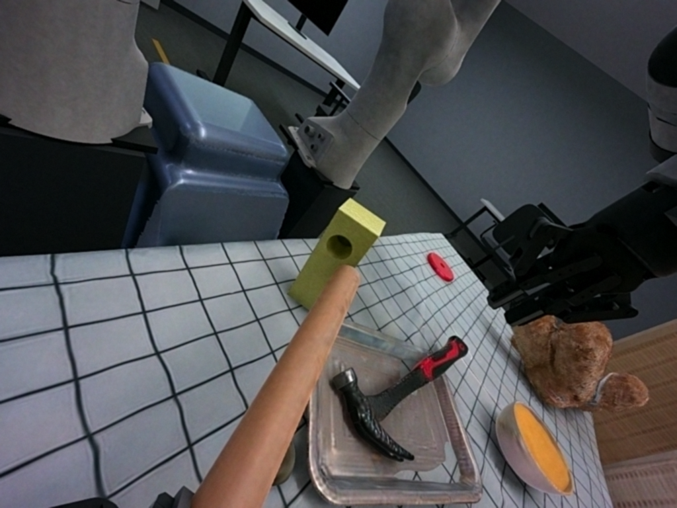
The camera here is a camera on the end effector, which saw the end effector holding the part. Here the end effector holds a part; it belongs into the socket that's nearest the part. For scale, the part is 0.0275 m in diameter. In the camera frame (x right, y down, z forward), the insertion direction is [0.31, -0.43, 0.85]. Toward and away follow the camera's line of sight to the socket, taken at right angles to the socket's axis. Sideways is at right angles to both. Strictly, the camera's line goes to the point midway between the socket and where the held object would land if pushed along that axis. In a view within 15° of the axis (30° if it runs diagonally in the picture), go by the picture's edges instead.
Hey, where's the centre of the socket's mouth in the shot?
[339, 247]

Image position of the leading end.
[347, 276]

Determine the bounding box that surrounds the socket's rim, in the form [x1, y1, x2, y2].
[326, 234, 352, 259]

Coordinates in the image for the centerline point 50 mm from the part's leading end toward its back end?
[330, 307]

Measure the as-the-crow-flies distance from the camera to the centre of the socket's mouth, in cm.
28.3 cm

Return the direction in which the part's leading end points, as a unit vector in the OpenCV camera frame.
[0.30, -0.45, 0.84]

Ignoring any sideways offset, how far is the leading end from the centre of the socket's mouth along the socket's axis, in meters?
0.0273 m

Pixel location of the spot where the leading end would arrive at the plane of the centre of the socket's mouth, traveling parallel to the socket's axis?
[354, 263]

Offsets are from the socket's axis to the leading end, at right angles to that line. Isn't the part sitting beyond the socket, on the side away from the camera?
Yes

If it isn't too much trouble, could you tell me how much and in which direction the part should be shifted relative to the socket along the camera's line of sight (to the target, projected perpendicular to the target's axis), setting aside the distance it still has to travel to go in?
6.8 mm toward the camera
